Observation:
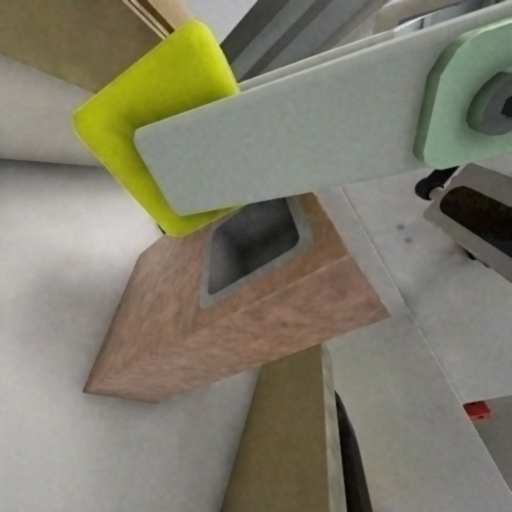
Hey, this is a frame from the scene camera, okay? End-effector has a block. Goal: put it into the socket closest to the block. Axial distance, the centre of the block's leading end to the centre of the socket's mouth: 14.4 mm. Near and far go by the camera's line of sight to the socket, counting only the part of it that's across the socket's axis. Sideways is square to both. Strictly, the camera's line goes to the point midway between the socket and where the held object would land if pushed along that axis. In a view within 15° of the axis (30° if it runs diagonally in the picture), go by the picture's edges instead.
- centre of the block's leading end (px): [227, 195]
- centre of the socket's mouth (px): [246, 235]
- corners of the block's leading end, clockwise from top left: [194, 197], [268, 157], [280, 191], [174, 244]
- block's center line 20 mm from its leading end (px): [189, 135]
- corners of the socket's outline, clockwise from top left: [212, 231], [279, 181], [301, 242], [206, 298]
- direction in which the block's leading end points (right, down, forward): [0.46, 0.69, 0.56]
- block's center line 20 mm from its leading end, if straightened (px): [177, 145]
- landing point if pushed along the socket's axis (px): [253, 222]

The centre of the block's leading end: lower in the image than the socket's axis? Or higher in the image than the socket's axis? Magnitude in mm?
5.5 mm higher

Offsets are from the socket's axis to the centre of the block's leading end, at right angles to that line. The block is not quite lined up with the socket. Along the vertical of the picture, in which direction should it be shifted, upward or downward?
Downward

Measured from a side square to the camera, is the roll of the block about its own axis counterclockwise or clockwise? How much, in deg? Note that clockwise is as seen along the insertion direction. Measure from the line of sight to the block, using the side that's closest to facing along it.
15 degrees clockwise

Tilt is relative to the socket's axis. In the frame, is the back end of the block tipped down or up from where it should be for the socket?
up

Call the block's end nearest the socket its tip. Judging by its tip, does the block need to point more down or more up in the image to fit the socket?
up
